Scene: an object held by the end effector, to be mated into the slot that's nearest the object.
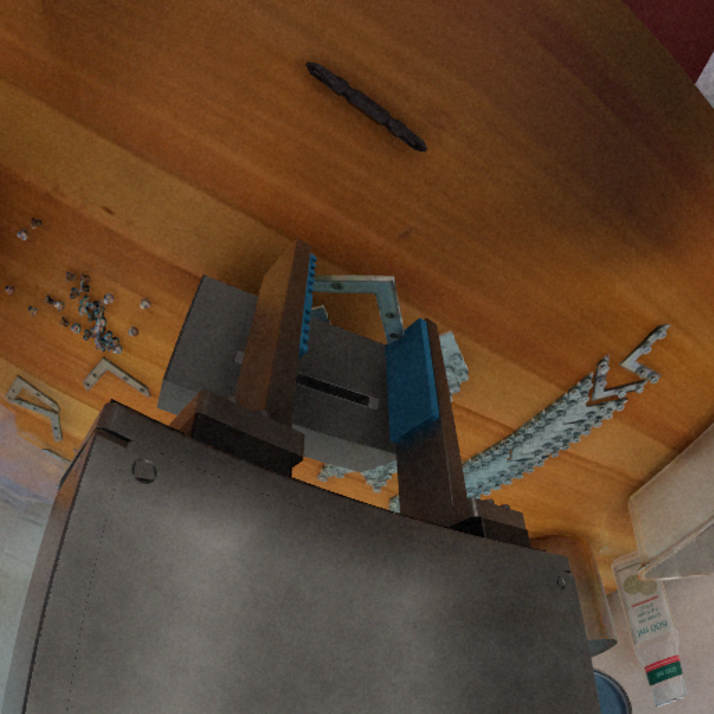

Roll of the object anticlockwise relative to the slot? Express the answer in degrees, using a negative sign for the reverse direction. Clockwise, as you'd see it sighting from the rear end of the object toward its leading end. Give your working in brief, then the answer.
Across its leading end, its midline runs from (282, 288) to (389, 343)
Matched to the slot, that would run from (282, 289) to (389, 342)
So it's rolled about 1° clockwise
Answer: -1
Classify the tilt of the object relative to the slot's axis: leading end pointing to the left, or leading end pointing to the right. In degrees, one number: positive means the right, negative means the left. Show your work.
Leading end at (338, 317)
30 mm back along its center line: (384, 284)
If it were straight, that would be at (371, 281)
The difference has a component of 14.0 px to the right
At about 2.68 px/mm, that's 14.0 / 2.68 = 5.2 mm
Its rear end leans asin(5.2 / 30) = 10° that way, so its leading end points to the left
Answer: -10
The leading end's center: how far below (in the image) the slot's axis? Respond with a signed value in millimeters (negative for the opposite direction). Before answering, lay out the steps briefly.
Leading end at (338, 317), slot at (309, 382)
Gap along the axis ≈ 19.9 mm
Pushed straight in, it lands at (320, 336)
Its miss has a component of 47.0 px toward the top of the picture
Scale that way ≈ 2.24 px/mm
Offset = 47.0 / 2.24 = 21.0 mm
Answer: -21.0
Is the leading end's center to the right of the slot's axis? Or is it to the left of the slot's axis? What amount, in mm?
right, 3.8 mm
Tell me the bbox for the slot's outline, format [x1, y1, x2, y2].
[245, 354, 369, 406]
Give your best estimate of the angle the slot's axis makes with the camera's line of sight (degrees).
26°
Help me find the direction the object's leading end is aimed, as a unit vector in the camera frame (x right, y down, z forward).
[-0.59, 0.44, 0.68]
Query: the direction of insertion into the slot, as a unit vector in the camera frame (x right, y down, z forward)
[-0.44, 0.47, 0.76]
